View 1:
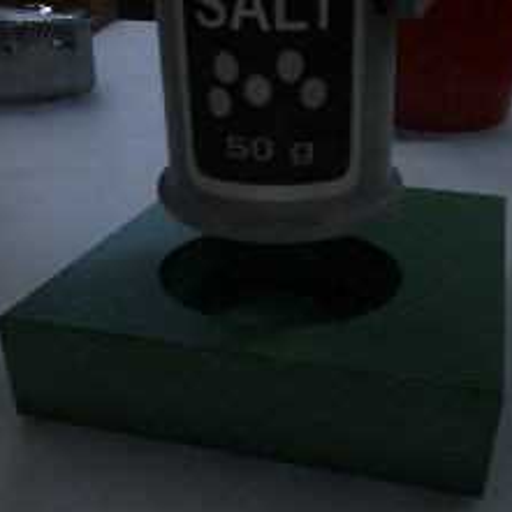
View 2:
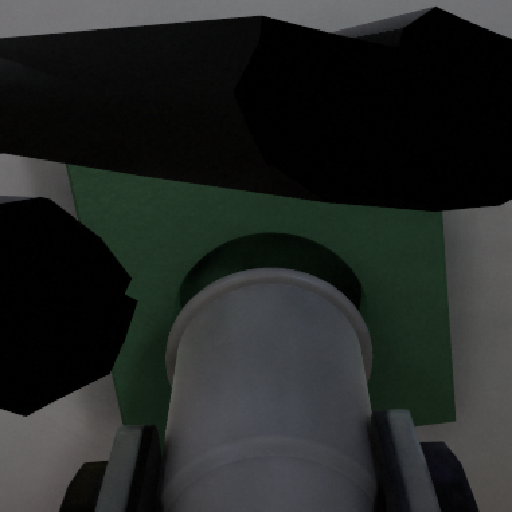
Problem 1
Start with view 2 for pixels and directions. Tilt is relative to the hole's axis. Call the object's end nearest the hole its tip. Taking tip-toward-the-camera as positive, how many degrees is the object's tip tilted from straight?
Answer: 5 degrees
